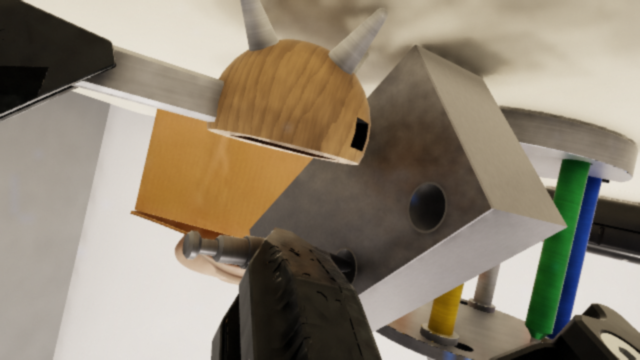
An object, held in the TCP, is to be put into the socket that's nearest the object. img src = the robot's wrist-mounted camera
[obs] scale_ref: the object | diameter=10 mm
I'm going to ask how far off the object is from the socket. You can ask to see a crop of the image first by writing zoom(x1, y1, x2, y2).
zoom(290, 230, 390, 330)
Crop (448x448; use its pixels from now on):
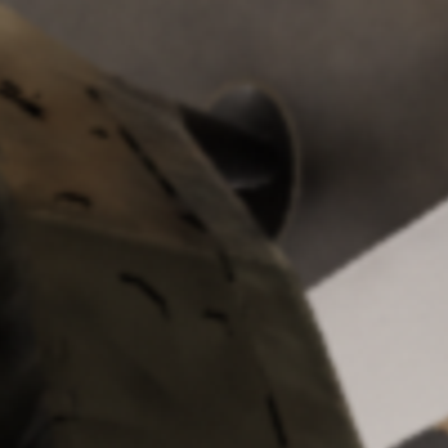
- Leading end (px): (264, 160)
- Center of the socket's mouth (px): (239, 174)
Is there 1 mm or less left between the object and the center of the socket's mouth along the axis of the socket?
Yes
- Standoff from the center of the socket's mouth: 0.2 mm
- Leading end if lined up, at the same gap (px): (237, 174)
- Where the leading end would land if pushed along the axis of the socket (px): (266, 160)
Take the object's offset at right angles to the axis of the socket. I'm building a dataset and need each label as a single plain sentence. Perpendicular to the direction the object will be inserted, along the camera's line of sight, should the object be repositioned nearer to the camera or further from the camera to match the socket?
It should be repositioned further from the camera.
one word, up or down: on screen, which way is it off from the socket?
up
